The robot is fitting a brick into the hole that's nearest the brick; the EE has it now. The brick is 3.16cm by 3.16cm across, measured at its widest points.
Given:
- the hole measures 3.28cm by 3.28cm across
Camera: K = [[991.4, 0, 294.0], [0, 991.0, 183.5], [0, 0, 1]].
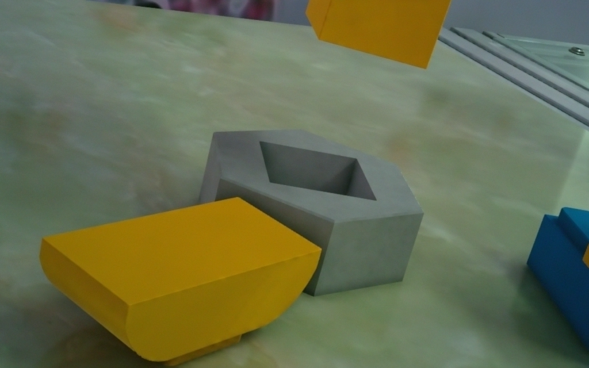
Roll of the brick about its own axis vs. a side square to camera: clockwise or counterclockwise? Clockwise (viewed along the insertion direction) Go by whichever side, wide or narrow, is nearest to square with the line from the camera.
Counterclockwise
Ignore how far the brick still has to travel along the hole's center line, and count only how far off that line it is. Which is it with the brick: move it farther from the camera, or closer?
Move it farther from the camera, 4 mm.
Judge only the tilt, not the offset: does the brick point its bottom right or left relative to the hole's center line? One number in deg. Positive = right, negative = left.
-3.0
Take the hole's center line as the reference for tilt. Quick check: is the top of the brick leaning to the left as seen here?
No.
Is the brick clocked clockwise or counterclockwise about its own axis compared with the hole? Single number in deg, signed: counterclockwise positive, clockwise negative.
-1.8
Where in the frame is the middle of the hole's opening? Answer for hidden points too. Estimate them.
[315, 169]
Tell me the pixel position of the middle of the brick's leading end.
[363, 40]
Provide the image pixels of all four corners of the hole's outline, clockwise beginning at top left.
[258, 140], [356, 158], [377, 201], [269, 182]
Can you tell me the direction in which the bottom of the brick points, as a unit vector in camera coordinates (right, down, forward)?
[-0.29, 0.89, 0.34]
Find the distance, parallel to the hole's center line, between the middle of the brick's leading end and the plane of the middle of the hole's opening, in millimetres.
44 mm
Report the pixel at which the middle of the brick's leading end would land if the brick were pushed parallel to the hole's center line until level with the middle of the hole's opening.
[325, 177]
